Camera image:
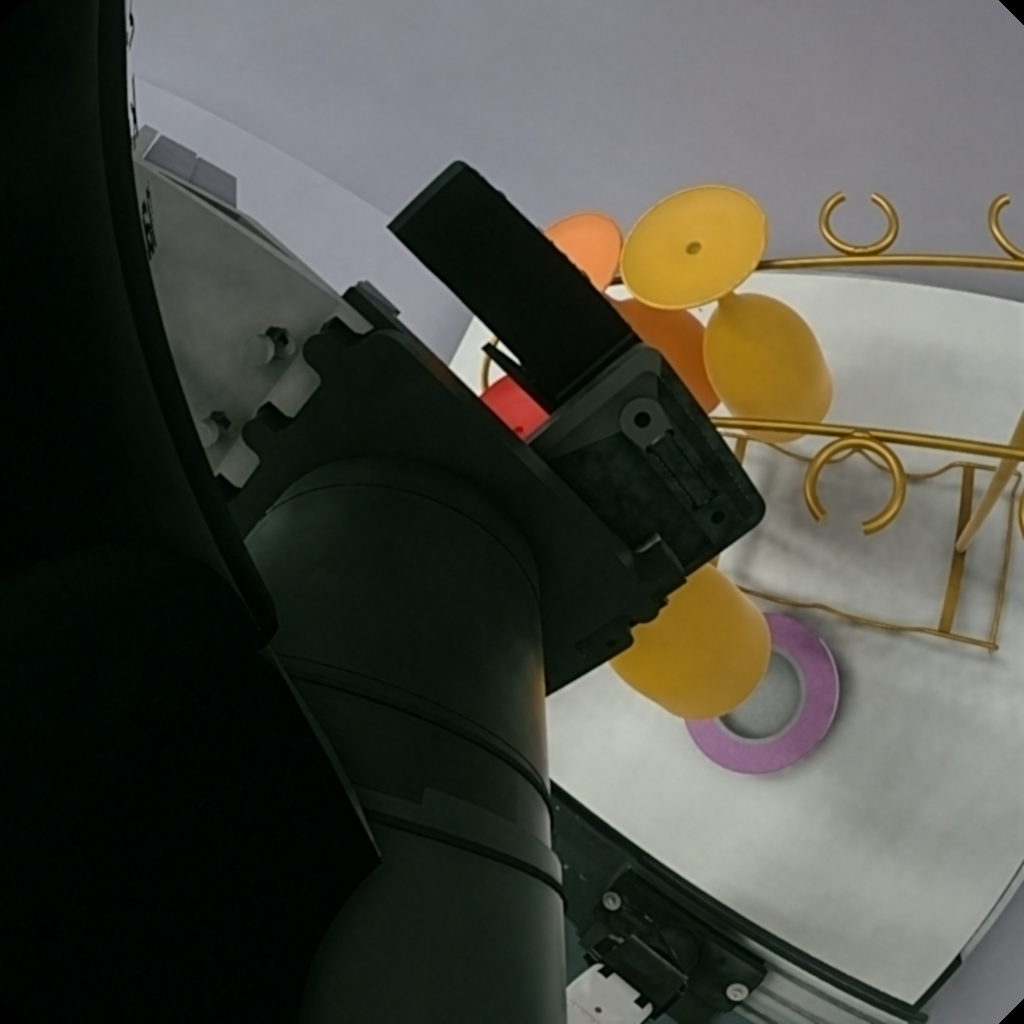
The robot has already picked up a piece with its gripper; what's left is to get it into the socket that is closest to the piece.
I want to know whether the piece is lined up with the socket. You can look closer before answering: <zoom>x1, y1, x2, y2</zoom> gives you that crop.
<zoom>550, 520, 860, 830</zoom>
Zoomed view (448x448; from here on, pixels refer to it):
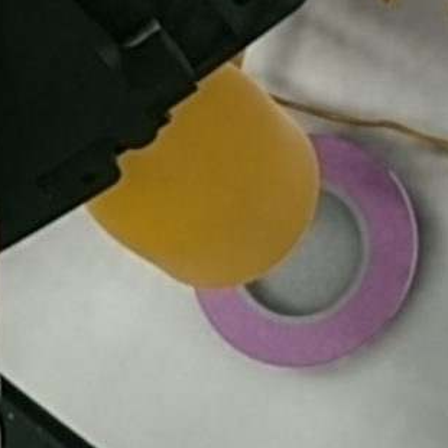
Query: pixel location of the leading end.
(225, 193)
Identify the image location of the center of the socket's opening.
(297, 251)
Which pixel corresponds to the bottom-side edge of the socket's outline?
(301, 316)
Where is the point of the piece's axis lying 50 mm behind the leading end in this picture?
(171, 149)
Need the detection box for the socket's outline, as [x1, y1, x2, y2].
[236, 185, 361, 316]
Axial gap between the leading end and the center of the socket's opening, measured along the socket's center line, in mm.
Unclear when looking along the axis: roughly 157 to 204 mm. A look from the side would settle it.
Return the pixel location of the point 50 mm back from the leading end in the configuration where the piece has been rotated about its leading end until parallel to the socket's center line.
(180, 185)
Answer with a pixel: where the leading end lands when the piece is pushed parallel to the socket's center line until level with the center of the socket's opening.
(309, 207)
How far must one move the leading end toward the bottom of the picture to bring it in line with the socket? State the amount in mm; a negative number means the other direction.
26.6
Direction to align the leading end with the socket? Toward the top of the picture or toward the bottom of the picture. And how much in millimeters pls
Down, 26.6 mm
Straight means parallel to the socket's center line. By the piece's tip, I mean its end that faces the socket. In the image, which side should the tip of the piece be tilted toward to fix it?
Left
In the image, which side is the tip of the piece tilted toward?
Right
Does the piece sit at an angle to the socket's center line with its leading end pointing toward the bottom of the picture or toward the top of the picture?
Down
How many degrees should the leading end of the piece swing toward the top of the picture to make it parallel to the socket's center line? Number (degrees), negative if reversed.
16
